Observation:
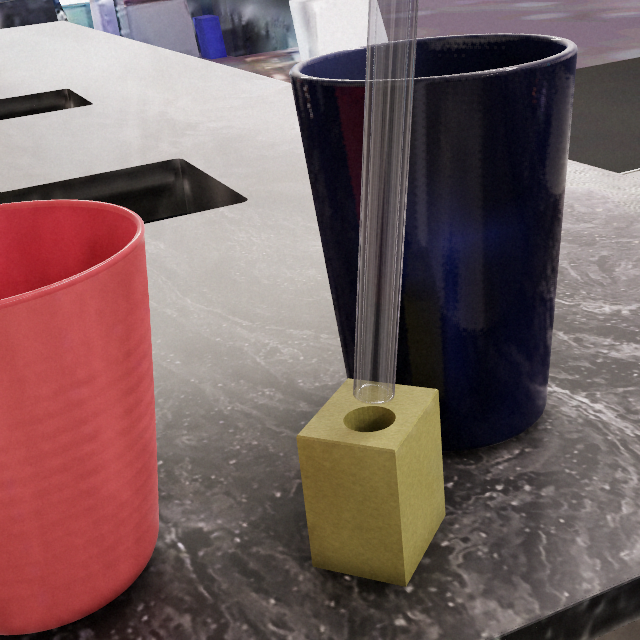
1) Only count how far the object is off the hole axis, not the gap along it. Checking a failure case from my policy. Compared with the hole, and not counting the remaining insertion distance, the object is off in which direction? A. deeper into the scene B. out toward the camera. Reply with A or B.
B
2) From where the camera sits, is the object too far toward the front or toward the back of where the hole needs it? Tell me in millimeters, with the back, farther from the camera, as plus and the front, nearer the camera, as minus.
-4.4 mm
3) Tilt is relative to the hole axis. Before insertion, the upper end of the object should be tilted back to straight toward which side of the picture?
Left
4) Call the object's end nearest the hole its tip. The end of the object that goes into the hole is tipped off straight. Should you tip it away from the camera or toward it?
toward
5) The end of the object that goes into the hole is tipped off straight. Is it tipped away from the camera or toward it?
away
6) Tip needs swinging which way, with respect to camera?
Toward the camera.
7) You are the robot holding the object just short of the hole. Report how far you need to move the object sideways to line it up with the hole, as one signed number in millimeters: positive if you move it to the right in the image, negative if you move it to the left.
-1.5 mm
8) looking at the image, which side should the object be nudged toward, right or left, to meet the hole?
left
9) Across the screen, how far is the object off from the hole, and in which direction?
1.5 mm to the right
